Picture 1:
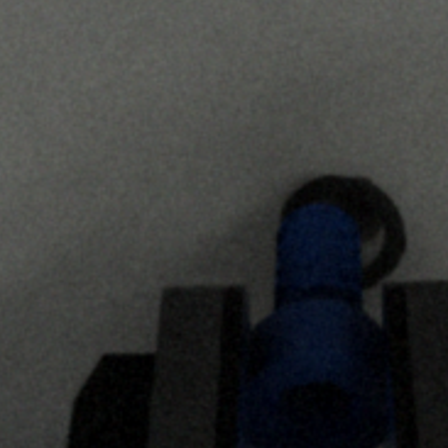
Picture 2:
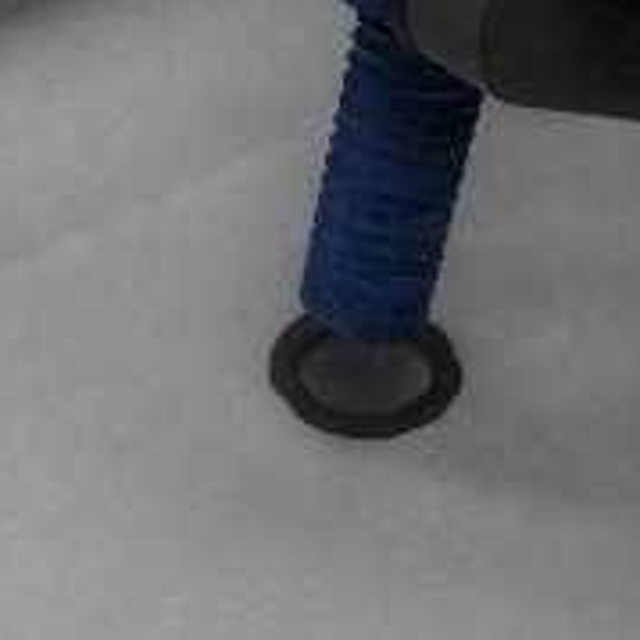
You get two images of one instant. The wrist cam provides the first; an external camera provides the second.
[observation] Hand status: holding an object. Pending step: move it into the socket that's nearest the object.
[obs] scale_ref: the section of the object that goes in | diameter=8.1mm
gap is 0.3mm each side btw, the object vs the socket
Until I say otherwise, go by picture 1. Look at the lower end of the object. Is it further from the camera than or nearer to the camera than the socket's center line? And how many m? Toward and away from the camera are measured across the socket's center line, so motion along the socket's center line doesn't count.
Nearer, 0.0018 m
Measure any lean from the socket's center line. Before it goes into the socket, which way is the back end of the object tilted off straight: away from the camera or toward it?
The back end is tilted 14° away from the camera.
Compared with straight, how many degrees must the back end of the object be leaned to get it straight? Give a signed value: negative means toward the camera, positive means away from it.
-14°
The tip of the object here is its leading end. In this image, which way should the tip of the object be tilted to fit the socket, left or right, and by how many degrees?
Right, 6 degrees
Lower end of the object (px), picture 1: [318, 236]
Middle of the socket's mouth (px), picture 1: [341, 235]
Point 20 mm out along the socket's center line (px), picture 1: [332, 298]
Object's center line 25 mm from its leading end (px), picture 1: [320, 389]
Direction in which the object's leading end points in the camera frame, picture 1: [0.02, -0.58, 0.82]
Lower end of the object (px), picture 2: [361, 309]
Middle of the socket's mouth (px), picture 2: [364, 366]
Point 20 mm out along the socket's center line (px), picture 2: [376, 117]
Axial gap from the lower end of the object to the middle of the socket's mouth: 0.0075 m
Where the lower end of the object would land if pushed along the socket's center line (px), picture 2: [357, 396]
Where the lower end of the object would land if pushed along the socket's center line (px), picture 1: [322, 215]
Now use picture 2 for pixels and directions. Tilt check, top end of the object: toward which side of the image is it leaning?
Right
